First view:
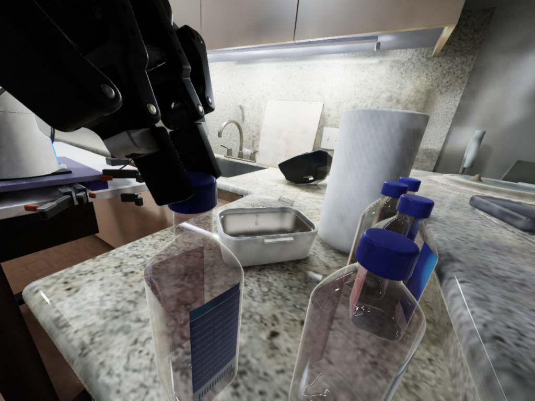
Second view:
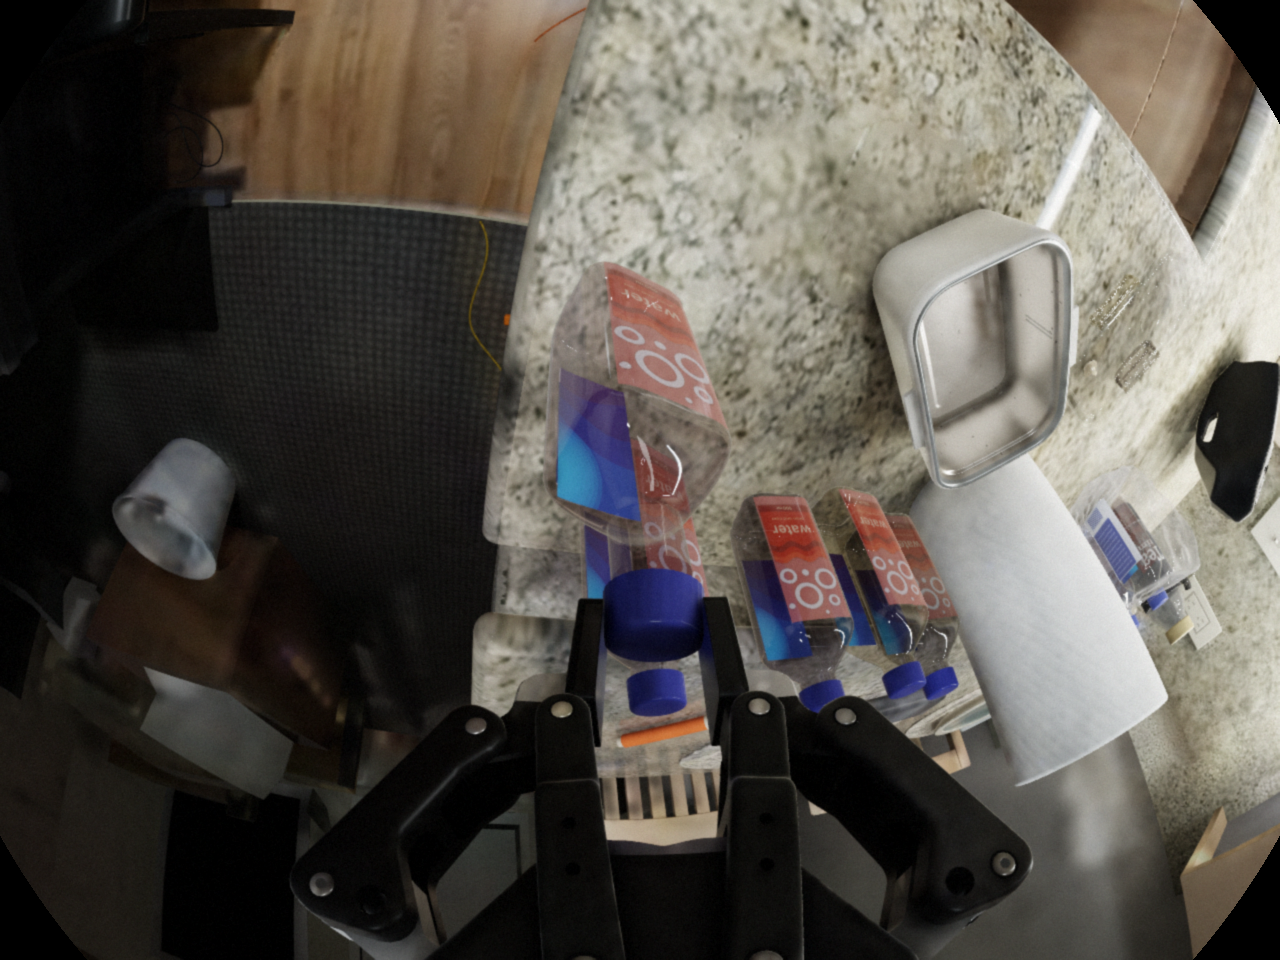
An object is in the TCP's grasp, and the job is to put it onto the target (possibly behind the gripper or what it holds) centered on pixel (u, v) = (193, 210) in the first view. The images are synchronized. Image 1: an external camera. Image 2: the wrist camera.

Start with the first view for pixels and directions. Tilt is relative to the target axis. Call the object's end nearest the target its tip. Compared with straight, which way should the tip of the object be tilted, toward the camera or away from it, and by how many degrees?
Toward the camera, 6°
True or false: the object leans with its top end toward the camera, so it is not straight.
True
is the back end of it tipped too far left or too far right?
left
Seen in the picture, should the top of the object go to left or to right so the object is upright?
right
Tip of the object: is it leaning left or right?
Right.
